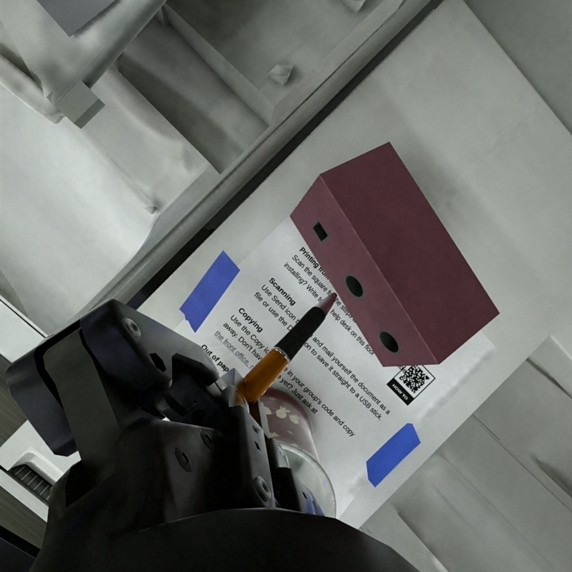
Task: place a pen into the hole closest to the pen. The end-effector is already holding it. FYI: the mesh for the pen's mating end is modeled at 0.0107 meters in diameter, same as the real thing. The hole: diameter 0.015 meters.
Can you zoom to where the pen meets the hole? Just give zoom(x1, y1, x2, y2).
zoom(270, 250, 400, 380)
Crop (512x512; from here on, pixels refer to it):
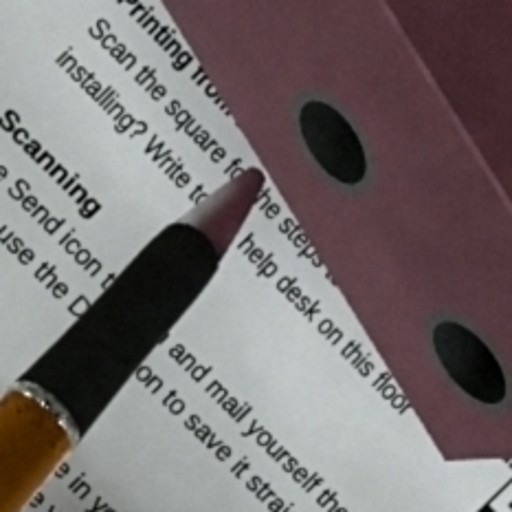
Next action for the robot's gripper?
Swing the pen's tail end 12 degrees toward the top of the picture and 13 degrees to the far side, pivoting on its leading end. Move the pen 2.0 mm toward the bottom of the picture. Then slide it straight in.
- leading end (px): [256, 175]
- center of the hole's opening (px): [332, 142]
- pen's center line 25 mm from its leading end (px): [166, 276]
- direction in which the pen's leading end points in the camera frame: [0.60, -0.57, 0.57]
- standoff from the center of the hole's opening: 14.5 mm
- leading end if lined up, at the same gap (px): [262, 187]
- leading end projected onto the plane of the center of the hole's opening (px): [325, 131]
